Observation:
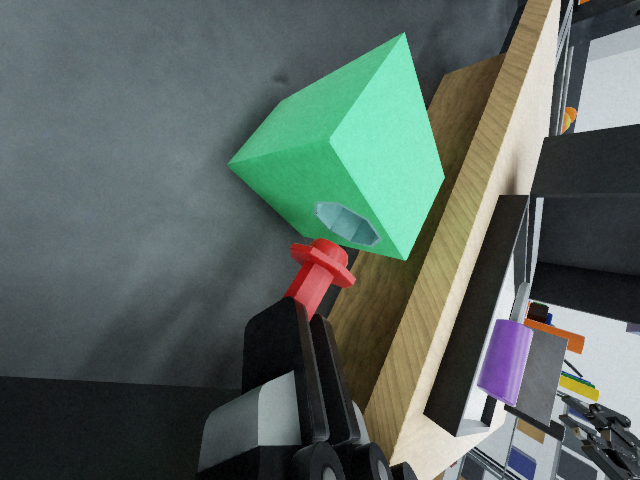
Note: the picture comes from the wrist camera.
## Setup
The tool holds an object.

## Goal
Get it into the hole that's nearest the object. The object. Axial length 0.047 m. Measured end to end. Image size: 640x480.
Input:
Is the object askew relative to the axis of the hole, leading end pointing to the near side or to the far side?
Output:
Far side
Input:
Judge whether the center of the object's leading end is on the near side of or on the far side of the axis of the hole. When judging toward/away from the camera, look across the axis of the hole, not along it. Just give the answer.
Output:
Near side
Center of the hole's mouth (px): (345, 225)
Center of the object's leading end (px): (331, 248)
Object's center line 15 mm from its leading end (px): (313, 279)
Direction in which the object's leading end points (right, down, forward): [0.49, -0.80, 0.34]
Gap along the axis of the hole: 13 mm
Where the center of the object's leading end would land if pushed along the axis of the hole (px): (346, 223)
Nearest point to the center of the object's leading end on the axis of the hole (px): (330, 250)
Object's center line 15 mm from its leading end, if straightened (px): (313, 279)
